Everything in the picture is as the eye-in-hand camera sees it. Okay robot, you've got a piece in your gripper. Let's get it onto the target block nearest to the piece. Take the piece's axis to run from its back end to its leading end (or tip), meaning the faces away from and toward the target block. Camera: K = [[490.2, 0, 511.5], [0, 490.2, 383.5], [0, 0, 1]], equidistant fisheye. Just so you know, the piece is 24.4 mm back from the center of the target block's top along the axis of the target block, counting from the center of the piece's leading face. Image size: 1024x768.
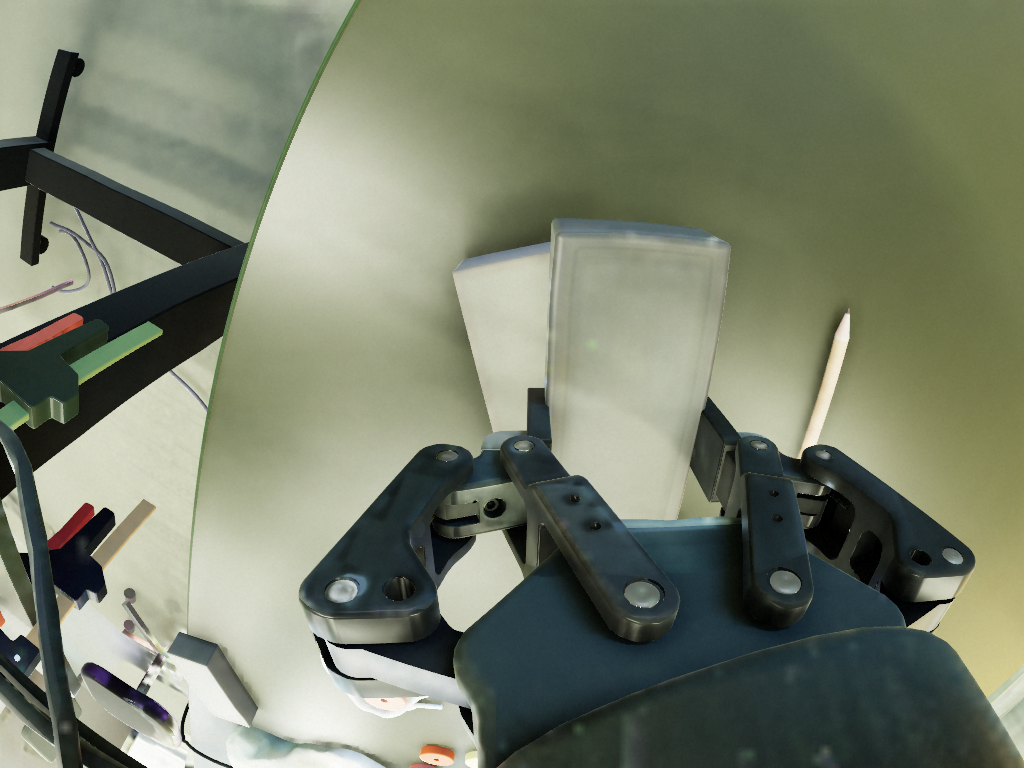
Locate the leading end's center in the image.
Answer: (611,394)
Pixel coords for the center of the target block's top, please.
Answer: (543,403)
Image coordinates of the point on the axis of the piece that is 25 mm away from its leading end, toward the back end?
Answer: (621,429)
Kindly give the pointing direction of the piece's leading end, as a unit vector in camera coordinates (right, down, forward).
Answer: [0.04, -0.44, 0.90]
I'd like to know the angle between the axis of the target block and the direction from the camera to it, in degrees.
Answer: 26.6 deg
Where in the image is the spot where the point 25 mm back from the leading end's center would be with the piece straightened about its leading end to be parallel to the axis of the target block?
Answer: (622,427)
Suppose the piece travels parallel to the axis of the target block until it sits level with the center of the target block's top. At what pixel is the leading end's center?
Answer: (603,368)
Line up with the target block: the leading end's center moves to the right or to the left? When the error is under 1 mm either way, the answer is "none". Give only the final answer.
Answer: Left
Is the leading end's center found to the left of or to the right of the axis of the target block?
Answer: Right
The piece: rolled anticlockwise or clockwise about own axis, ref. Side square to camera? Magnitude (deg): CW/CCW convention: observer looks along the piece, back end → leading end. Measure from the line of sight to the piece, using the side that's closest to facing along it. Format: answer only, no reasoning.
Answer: Clockwise, 20.9 deg
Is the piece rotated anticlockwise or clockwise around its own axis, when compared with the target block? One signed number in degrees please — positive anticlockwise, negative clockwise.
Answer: -12.8
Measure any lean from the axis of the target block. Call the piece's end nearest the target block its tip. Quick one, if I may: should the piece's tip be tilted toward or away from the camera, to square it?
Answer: Away
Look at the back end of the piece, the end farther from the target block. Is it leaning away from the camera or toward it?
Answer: Away
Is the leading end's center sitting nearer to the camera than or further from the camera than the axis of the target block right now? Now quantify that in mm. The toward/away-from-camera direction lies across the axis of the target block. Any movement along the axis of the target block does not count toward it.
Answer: Nearer, 11 mm
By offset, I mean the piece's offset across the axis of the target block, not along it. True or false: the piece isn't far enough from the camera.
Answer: True
